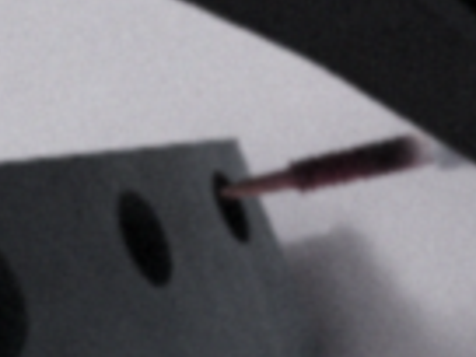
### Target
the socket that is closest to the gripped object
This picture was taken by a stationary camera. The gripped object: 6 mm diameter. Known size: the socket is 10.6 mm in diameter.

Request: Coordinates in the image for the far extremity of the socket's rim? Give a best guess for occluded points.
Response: [163, 230]
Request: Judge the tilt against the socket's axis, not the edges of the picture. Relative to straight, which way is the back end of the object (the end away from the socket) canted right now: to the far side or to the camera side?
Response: Far side
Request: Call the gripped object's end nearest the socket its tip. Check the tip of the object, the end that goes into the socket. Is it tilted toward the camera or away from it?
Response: Toward the camera
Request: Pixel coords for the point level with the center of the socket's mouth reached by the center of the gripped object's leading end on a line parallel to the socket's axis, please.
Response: [161, 218]
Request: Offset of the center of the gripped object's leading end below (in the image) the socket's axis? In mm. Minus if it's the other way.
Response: -1.3
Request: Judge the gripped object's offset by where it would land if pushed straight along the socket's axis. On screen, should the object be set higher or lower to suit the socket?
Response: lower
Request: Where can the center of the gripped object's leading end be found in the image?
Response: [220, 193]
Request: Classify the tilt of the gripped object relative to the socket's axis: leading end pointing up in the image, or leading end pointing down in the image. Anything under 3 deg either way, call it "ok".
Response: Up
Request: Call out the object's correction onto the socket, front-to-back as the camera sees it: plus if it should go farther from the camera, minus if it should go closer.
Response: -6.1 mm
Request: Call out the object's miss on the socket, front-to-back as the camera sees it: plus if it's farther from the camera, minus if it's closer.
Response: +6.1 mm
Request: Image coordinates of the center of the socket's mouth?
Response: [145, 238]
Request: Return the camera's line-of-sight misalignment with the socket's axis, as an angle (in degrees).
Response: 67
